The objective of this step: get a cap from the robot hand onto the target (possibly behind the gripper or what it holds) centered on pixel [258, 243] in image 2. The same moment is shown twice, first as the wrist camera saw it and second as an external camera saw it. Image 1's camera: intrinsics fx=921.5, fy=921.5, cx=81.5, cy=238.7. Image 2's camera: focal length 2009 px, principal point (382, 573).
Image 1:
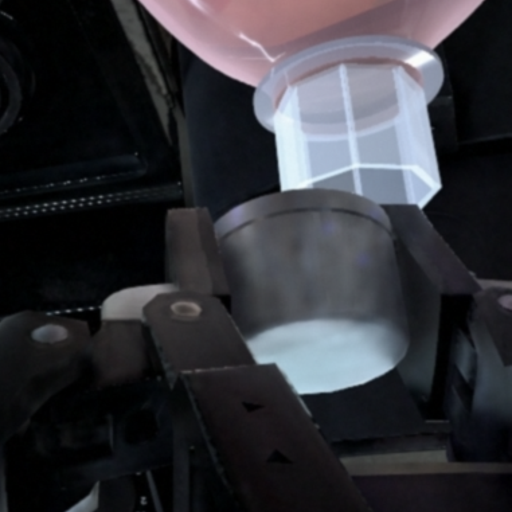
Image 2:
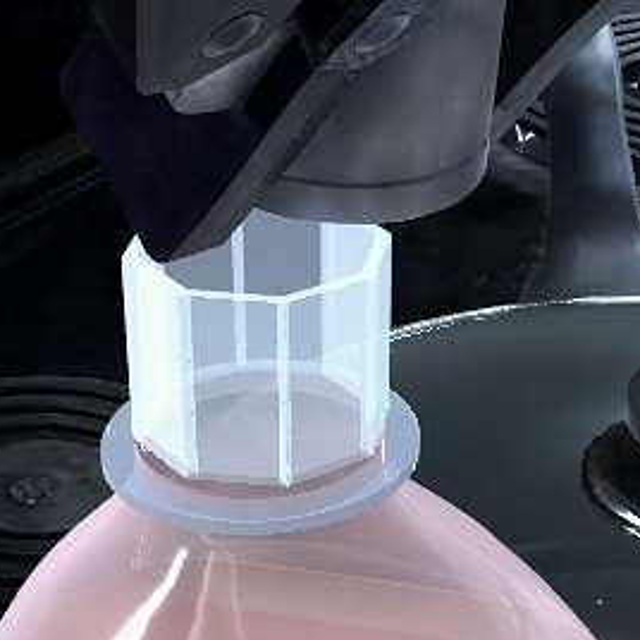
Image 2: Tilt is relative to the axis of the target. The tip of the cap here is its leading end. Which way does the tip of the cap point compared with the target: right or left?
Left
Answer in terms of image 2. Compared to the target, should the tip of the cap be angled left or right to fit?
Right.
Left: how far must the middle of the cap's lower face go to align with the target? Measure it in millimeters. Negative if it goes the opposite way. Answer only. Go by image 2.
7
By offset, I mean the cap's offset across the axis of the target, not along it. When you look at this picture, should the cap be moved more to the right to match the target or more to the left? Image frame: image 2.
left
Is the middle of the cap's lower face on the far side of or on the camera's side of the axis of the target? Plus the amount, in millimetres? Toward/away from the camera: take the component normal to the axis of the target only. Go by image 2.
9 mm to the far side
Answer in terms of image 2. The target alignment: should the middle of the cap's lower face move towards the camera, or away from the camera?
towards
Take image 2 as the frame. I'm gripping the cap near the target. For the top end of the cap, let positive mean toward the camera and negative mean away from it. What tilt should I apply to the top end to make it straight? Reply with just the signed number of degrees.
-6
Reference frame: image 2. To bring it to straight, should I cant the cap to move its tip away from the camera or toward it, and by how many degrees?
Tip toward the camera, 6°
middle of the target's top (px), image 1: (359, 199)
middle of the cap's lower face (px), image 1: (295, 238)
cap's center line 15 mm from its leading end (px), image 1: (306, 313)
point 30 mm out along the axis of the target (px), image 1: (385, 364)
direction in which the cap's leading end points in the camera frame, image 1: [0.00, -0.84, 0.55]
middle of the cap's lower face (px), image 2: (330, 148)
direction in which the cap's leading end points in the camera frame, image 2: [-0.12, 0.76, 0.64]
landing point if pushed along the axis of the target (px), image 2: (330, 204)
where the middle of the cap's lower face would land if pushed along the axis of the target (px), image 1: (291, 207)
